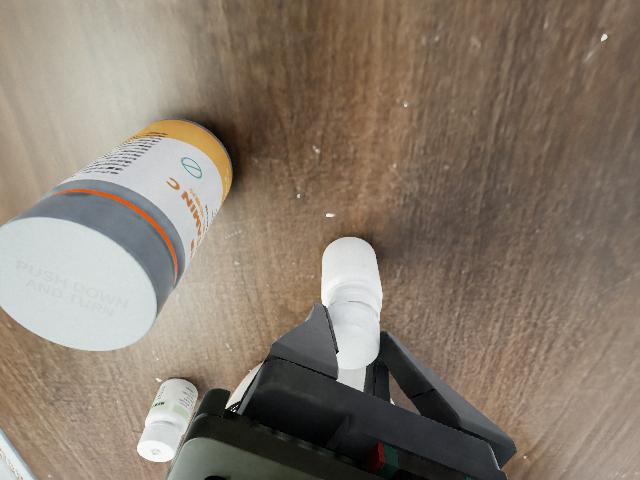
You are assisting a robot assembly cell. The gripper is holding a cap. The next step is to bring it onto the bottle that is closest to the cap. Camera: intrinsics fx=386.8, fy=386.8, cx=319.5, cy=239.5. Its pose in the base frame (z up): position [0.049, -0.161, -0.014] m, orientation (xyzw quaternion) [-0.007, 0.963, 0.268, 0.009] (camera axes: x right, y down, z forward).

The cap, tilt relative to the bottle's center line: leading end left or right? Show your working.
Leading end at (348, 324)
10 mm back along its center line: (347, 340)
If it were straight, that would be at (349, 340)
The difference has a component of 2.1 px left
At about 2.16 px/mm, that's 2.1 / 2.16 = 1.0 mm
Its rear end leans asin(1.0 / 10) = 6° that way, so its leading end points right
Final answer: right
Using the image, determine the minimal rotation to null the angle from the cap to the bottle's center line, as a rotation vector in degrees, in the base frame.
[0, -5, 0]
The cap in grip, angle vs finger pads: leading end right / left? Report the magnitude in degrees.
0°
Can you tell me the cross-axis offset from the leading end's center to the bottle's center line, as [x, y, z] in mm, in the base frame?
[-2.6, 0.3, 0.0]
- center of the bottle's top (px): (353, 320)
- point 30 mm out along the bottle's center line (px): (357, 369)
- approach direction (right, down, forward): [0.02, -0.52, 0.86]
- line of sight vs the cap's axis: 44°
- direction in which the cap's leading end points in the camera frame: [0.12, -0.52, 0.85]
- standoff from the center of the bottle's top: 3.6 mm
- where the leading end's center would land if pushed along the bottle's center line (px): (348, 319)
